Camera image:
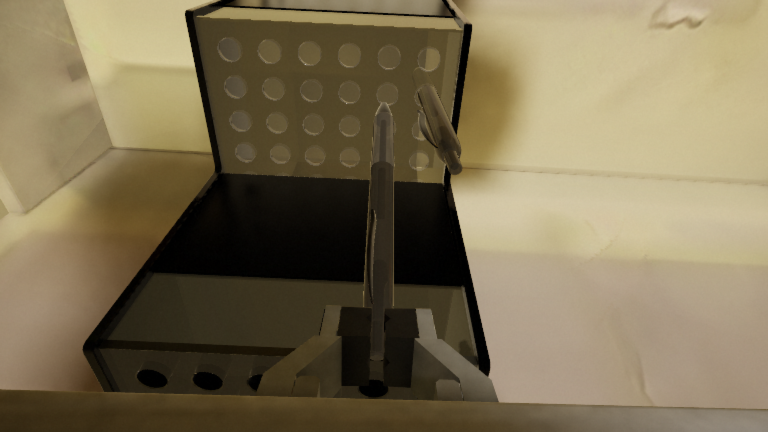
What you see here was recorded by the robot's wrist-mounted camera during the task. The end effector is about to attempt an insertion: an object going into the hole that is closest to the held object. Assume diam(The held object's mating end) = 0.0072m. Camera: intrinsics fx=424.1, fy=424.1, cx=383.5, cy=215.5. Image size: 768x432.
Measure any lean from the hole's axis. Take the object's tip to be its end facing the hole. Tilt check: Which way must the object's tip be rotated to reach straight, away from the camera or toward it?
The tip must be rotated 12° away from the camera.
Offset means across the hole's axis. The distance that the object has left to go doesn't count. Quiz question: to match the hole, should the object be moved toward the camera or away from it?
Toward it
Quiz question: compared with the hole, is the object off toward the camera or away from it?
Away from it
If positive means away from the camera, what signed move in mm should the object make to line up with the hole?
-4 mm
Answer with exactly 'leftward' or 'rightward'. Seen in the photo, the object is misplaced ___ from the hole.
leftward
